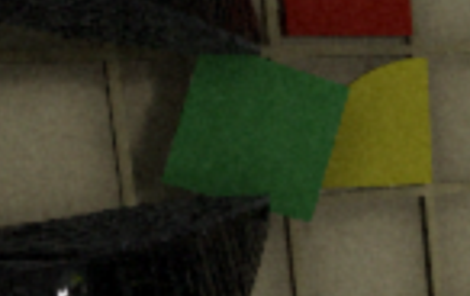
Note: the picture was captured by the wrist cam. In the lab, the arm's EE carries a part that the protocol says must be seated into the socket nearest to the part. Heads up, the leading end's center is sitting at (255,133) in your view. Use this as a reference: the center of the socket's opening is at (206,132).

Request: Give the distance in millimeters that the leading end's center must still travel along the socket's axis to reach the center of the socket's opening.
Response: Unclear when looking along the axis: roughly 3 to 26 mm. A look from the side would help.
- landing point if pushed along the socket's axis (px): (236,134)
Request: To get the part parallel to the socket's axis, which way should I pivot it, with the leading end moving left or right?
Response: left
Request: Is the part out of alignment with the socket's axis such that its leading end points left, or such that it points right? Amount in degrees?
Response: right, 9°
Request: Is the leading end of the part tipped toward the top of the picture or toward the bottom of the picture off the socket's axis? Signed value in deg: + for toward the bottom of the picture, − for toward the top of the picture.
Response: -1
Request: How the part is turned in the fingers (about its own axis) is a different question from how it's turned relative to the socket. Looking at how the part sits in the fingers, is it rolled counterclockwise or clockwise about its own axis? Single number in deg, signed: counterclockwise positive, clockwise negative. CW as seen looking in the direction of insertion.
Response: -18
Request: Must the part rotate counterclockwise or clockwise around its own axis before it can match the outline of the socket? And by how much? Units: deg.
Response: counterclockwise, 21°
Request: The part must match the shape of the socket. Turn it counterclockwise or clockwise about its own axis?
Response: counterclockwise
